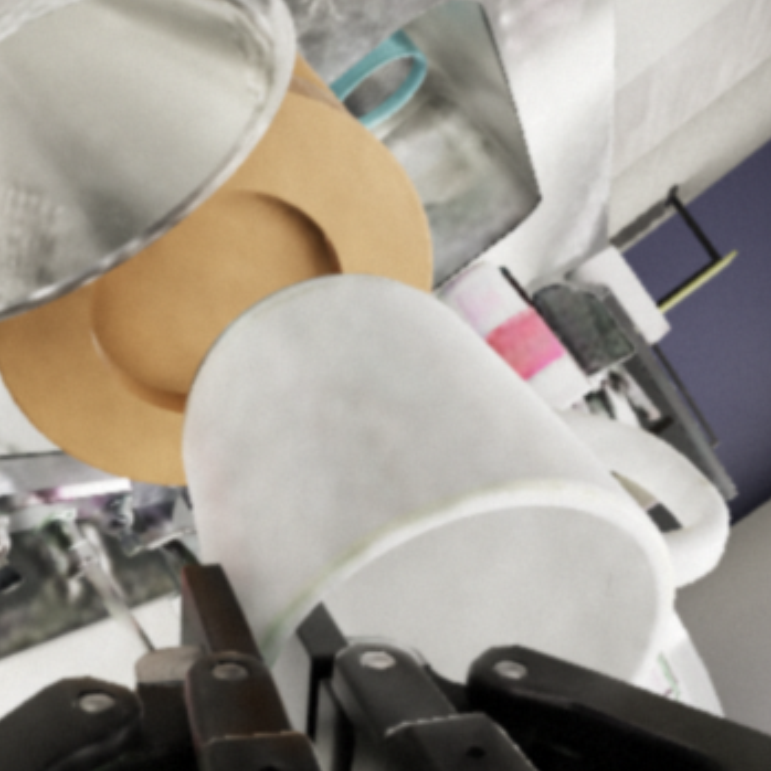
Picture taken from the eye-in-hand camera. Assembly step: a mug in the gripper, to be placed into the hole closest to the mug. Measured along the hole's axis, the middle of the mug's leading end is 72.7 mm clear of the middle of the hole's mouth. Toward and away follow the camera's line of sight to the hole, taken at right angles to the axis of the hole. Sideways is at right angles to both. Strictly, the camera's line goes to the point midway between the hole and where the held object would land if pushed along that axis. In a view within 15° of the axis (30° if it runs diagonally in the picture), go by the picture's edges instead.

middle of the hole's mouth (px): [220, 309]
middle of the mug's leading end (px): [331, 410]
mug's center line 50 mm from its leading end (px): [397, 540]
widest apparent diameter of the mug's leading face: 297 px
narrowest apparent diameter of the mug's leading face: 247 px
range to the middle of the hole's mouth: 29.4 cm
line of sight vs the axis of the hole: 33 degrees
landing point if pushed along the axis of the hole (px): [255, 269]
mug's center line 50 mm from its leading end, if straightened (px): [404, 556]
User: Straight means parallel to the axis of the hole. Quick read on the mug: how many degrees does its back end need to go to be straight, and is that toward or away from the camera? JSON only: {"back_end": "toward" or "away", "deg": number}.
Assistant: {"back_end": "away", "deg": 6}
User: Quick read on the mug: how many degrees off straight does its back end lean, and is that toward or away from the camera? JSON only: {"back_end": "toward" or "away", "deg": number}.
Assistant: {"back_end": "toward", "deg": 6}
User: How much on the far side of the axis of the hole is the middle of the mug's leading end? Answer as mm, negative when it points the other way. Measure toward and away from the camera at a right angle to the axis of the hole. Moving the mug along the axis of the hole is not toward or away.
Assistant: -7.2
